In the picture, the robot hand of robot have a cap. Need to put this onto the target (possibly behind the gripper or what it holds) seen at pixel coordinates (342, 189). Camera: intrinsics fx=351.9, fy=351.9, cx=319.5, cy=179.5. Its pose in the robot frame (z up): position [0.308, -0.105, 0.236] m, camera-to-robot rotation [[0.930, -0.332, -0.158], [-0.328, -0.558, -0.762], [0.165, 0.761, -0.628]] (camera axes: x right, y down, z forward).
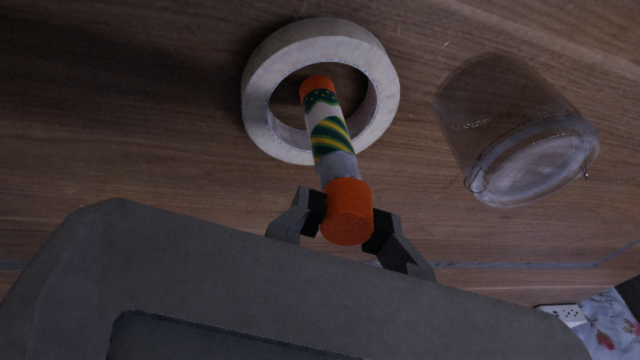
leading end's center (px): (347, 195)
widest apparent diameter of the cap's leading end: 50 px
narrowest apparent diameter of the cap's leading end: 35 px
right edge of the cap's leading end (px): (372, 192)
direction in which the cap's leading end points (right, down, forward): [0.07, -0.68, 0.73]
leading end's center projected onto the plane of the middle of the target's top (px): (342, 177)
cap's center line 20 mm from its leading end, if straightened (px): (355, 226)

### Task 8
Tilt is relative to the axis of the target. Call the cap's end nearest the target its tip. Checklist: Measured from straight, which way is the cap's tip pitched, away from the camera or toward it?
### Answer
The tip is pitched 10° away from the camera.

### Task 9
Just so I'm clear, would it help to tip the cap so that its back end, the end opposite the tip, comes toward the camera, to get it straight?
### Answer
No

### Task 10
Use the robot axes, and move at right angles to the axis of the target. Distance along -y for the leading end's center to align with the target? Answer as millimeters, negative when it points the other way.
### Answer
11

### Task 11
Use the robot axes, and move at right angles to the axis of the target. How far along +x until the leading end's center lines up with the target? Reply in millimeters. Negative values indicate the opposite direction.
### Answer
-3

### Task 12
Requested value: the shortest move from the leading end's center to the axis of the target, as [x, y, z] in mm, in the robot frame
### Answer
[-3.1, -11.1, 0.0]

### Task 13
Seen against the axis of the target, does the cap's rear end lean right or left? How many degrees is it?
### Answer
left, 12°

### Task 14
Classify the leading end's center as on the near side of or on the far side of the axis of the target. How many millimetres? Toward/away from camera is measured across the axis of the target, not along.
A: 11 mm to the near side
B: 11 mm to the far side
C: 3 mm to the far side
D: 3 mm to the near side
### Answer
A

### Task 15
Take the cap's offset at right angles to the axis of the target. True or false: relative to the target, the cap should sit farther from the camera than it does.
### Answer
True

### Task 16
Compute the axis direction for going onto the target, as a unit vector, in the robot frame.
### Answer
[0.00, 0.00, -1.00]
